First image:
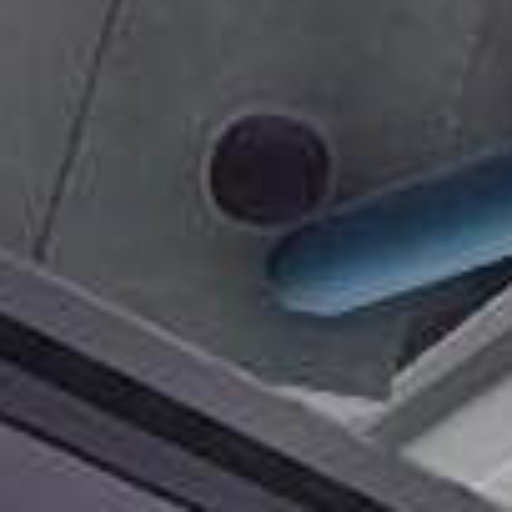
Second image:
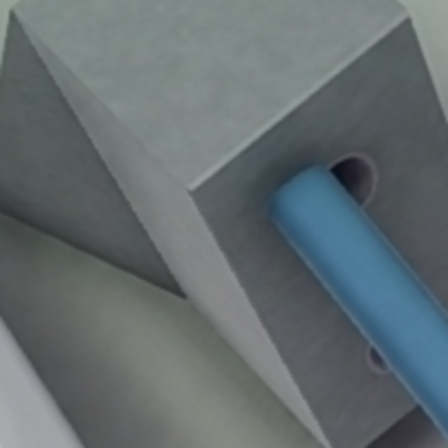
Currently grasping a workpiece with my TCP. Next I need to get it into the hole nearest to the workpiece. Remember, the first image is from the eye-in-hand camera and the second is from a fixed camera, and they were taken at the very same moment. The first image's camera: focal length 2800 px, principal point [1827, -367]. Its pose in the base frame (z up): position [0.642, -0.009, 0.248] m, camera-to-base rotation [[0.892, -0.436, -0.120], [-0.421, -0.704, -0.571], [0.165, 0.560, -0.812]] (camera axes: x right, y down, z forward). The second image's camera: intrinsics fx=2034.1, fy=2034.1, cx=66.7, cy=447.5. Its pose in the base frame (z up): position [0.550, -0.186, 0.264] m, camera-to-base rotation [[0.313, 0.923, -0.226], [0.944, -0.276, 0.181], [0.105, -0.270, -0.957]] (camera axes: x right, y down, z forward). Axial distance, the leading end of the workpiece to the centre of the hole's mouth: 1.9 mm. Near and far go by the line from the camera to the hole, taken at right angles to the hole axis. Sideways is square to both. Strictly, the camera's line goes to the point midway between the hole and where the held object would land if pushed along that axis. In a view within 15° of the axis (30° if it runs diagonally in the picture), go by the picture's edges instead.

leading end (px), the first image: [311, 270]
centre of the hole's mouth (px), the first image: [270, 170]
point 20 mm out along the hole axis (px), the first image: [389, 122]
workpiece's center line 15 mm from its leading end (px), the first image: [421, 231]
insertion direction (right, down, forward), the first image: [-0.77, 0.29, 0.57]
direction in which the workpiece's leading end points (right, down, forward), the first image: [-0.82, 0.31, 0.48]
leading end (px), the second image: [298, 192]
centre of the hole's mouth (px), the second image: [337, 195]
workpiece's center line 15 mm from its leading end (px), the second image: [379, 292]
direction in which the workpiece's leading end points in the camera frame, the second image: [-0.47, -0.71, 0.52]
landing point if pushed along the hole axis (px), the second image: [287, 181]
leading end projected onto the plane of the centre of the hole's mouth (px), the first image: [300, 274]
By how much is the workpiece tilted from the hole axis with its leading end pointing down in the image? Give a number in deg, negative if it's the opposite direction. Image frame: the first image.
0
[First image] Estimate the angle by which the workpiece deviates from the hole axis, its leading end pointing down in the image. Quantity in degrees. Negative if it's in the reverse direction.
0
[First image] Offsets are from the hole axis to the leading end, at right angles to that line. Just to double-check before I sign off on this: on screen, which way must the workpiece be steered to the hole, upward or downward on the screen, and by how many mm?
Upward, 8.5 mm
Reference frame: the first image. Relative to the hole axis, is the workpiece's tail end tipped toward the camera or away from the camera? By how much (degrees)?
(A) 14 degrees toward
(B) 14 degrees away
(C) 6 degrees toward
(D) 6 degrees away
D
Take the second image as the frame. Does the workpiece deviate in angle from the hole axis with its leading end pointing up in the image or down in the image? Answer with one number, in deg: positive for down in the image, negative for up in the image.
-6
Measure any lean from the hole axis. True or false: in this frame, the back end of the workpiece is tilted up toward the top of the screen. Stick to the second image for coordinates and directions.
False
